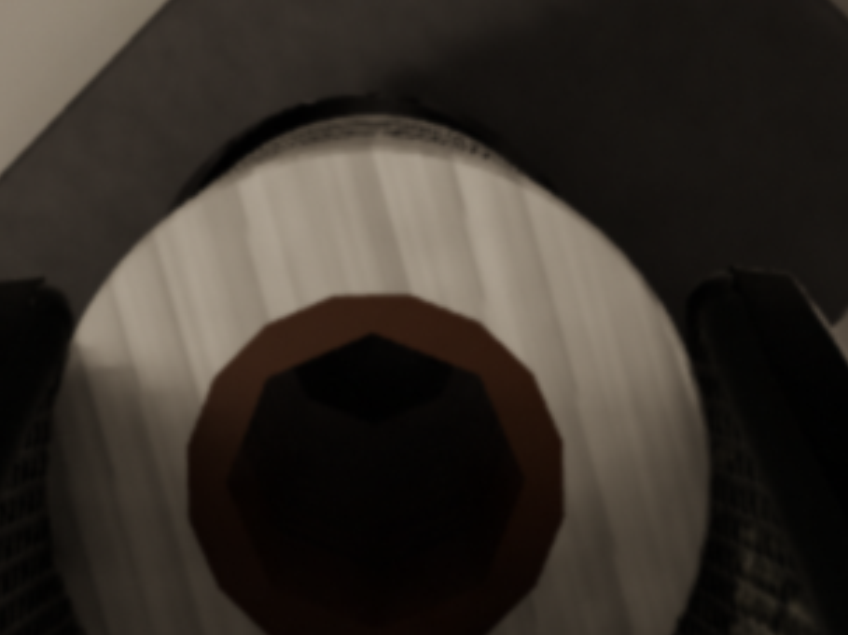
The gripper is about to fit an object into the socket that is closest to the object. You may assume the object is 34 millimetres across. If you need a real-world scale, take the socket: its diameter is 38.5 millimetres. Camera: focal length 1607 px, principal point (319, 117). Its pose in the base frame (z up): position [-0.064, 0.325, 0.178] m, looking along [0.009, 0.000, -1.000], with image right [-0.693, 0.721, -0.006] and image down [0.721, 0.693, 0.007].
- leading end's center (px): (373, 329)
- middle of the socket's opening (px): (368, 324)
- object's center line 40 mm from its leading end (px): (374, 452)
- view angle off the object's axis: 10°
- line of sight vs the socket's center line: 8°
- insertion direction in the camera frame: [0.01, -0.01, 1.00]

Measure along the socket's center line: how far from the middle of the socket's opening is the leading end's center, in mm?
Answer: Hard to tell when looking along the axis: probably 0 to 10 mm. A look from the side would help.
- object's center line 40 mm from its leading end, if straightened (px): (393, 432)
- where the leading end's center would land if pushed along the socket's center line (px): (370, 318)

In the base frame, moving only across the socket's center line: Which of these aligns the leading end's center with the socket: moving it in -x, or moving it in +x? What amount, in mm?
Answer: +x, 0.5 mm

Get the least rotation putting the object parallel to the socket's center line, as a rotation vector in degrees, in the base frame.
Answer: [0, -2, 0]

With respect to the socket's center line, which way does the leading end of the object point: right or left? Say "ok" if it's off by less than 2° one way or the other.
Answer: ok

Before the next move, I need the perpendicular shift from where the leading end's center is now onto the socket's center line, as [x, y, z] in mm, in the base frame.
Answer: [0.5, 0.2, 0.0]

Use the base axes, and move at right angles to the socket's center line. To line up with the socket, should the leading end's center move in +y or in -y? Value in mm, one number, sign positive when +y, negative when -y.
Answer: +0.2

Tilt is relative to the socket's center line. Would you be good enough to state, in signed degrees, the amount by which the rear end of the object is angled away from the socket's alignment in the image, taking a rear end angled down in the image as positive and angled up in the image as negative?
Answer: +2°

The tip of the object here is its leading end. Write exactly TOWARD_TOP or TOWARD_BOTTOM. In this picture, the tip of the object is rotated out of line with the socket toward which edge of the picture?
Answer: TOWARD_TOP

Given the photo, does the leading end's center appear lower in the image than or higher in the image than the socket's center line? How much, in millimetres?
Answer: higher, 0.5 mm

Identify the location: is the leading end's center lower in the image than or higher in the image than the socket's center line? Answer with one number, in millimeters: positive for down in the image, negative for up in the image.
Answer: -0.5

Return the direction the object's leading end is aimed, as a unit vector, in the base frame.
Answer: [-0.04, 0.00, -1.00]

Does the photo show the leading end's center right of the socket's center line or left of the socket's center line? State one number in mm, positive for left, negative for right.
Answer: -0.2
